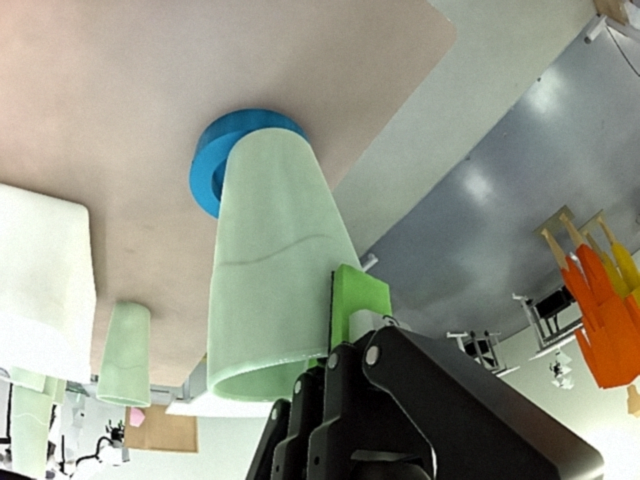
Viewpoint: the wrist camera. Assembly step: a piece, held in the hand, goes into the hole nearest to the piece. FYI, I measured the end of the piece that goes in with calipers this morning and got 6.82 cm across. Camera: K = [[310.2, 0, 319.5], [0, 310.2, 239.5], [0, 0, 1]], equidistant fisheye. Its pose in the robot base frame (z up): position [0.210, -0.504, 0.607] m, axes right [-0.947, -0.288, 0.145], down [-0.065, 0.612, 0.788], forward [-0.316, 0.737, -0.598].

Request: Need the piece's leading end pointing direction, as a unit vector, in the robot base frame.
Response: [0.04, 0.03, -1.00]
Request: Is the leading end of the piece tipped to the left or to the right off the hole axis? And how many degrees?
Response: 2 degrees left
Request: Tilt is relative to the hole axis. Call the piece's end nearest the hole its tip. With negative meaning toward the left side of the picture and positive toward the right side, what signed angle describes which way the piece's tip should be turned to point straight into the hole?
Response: +2°
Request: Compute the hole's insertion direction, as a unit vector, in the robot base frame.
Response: [0.00, 0.00, -1.00]
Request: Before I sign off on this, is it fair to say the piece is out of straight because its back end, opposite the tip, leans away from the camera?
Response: No
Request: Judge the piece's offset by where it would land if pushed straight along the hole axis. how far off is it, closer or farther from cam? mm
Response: closer, 24.0 mm
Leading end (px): (270, 164)
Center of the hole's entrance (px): (253, 185)
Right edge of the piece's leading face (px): (313, 162)
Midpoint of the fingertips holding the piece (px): (349, 287)
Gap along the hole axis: 3.1 mm
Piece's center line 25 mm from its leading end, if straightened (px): (271, 186)
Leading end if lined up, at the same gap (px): (252, 187)
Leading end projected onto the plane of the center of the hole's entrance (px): (270, 161)
